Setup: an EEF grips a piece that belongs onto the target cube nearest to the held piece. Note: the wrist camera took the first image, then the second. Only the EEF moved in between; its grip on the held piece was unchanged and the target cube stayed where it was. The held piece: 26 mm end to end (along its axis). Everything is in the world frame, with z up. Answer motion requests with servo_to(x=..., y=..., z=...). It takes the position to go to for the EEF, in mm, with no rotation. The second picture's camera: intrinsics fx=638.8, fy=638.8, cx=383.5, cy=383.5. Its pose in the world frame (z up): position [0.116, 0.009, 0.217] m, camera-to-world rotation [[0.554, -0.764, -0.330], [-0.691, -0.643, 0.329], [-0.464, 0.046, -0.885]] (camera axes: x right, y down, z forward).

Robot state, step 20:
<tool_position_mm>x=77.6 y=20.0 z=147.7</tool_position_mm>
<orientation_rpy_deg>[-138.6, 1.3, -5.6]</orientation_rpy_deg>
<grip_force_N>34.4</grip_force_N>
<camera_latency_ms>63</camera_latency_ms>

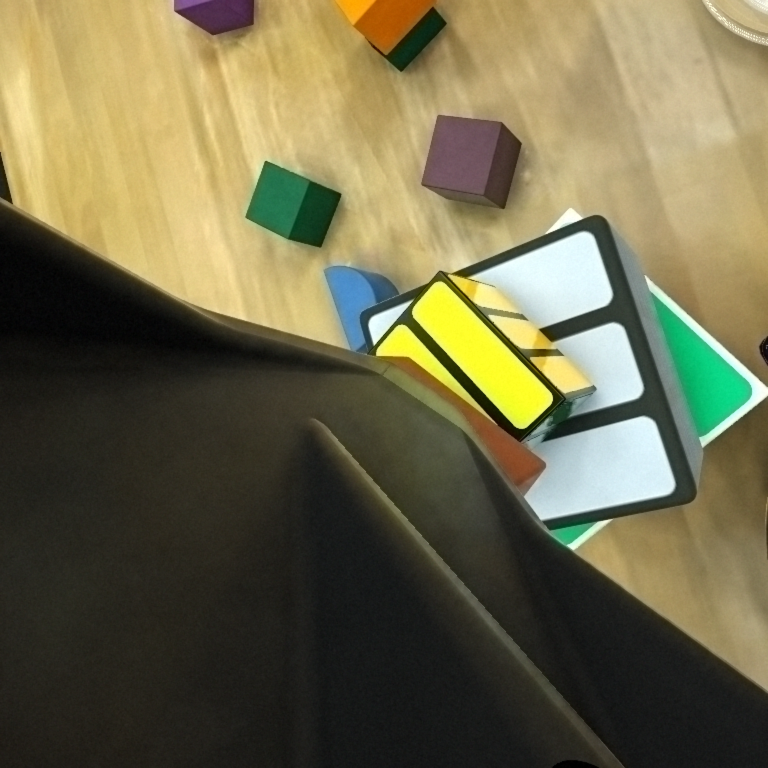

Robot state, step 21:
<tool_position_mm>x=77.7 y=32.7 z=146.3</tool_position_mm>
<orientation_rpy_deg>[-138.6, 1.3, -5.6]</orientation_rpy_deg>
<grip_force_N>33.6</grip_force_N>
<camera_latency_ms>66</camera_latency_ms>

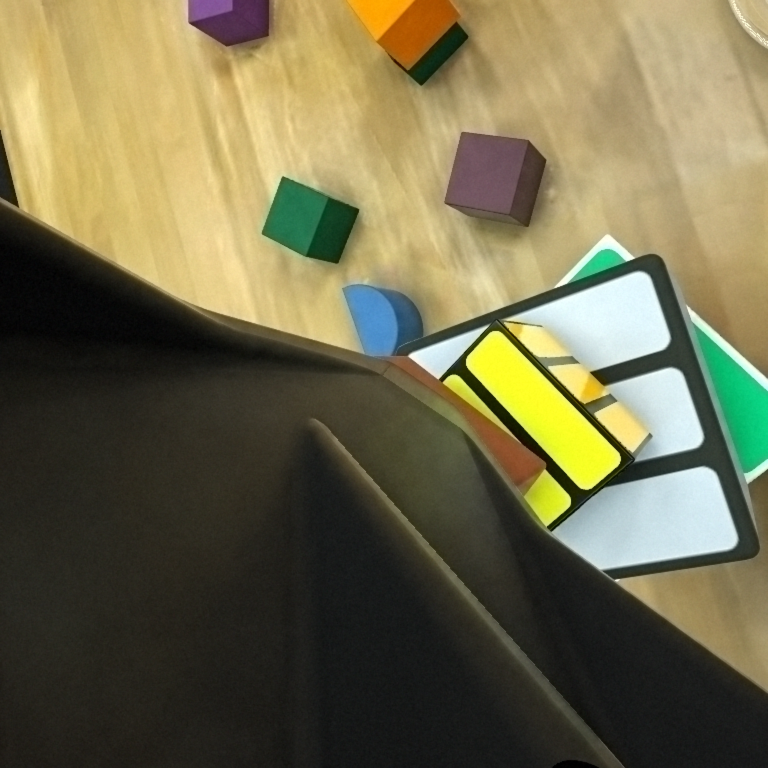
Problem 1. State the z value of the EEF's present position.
146.3 mm

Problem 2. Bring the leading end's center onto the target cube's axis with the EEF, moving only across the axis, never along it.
servo_to(x=84.9, y=28.8, z=146.3)

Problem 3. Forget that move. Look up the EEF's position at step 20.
x=77.6 y=20.0 z=147.7
